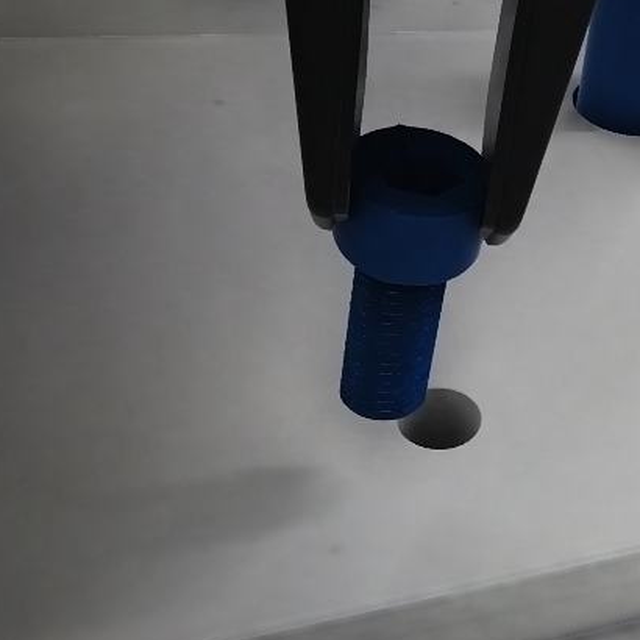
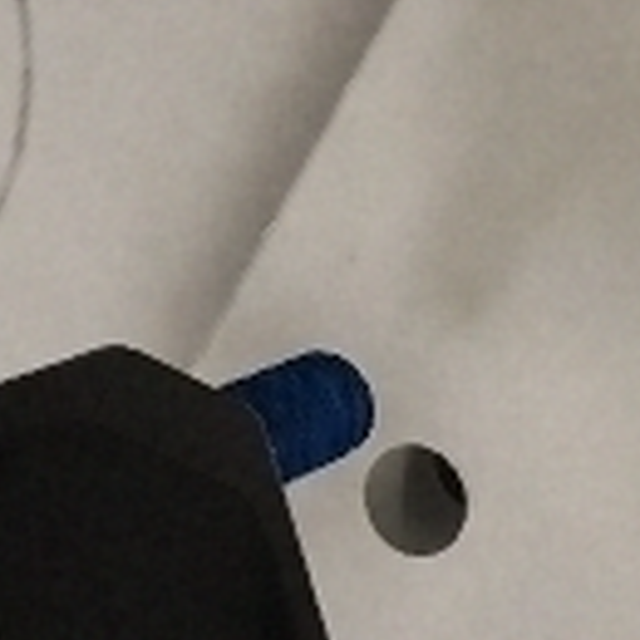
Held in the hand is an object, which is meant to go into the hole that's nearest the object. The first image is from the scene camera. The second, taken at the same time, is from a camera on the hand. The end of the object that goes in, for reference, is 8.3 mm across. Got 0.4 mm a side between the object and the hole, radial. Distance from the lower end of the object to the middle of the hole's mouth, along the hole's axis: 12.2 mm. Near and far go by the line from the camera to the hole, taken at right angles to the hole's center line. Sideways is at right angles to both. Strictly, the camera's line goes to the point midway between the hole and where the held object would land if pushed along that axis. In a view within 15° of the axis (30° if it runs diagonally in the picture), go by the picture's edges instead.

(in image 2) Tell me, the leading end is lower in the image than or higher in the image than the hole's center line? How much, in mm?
Higher, 9.7 mm
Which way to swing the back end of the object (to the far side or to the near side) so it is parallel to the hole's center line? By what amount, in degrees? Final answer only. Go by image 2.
Near side, 4°
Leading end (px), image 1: [382, 392]
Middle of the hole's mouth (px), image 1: [439, 417]
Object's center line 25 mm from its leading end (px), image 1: [417, 196]
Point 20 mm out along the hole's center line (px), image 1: [454, 280]
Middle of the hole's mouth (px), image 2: [413, 500]
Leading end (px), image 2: [327, 403]
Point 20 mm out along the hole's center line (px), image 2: [297, 568]
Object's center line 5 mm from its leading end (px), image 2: [292, 419]
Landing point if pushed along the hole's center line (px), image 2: [397, 372]
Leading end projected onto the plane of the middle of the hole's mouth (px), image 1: [377, 475]
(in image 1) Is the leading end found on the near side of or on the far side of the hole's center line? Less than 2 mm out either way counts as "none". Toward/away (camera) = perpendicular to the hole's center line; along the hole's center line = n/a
Near side
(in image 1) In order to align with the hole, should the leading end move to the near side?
No
